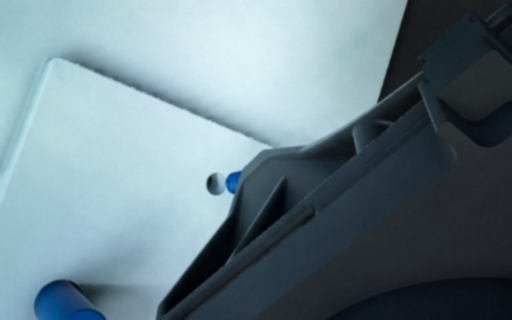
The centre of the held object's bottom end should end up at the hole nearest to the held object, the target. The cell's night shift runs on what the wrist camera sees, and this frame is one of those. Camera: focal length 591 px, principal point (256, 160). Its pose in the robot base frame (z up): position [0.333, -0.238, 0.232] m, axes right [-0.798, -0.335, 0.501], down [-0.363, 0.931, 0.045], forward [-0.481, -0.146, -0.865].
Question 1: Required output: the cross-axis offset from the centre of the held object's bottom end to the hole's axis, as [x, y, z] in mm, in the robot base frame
[-3.6, 0.7, 0.0]
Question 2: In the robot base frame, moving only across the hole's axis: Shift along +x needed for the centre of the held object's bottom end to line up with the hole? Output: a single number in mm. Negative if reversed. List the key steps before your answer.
Move toward the bottom of the picture ≈ 1.4 mm, along [-0.20, 0.98, 0.00]
Move to the far side ≈ 3.4 mm, along [-0.98, -0.20, 0.00]
x: 1.4 × -0.2 + 3.4 × -0.98 = -3.6 mm
Answer: -3.6
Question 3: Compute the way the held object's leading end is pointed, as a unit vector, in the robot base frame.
[0.02, 0.21, -0.98]
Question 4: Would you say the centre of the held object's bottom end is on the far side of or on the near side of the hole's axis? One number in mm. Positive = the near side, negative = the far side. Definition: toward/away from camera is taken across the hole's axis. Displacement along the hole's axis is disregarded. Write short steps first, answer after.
Leading end at (234, 183), hole at (216, 184)
Gap along the axis ≈ 20.3 mm
Pushed straight in, it lands at (210, 179)
Its miss has a component of 7.6 px to the near side
Scale that way ≈ 2.25 px/mm
Offset = 7.6 / 2.25 = 3.4 mm
Answer: 3.4
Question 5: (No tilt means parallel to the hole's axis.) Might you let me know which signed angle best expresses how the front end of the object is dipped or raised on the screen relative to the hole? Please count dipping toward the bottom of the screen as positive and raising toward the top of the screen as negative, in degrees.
+12°
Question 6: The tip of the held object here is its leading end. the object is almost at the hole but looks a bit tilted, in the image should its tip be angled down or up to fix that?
its tip should be angled up.
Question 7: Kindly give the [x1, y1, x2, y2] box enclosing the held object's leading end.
[224, 172, 242, 194]
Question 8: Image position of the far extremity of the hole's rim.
(226, 185)
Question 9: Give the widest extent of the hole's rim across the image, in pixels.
22 px
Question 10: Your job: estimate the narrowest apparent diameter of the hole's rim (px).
20 px
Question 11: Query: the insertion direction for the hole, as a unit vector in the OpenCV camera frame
[-0.50, -0.04, 0.86]
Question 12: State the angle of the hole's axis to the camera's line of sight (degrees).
27°
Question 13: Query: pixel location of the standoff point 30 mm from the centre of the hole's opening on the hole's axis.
(254, 190)
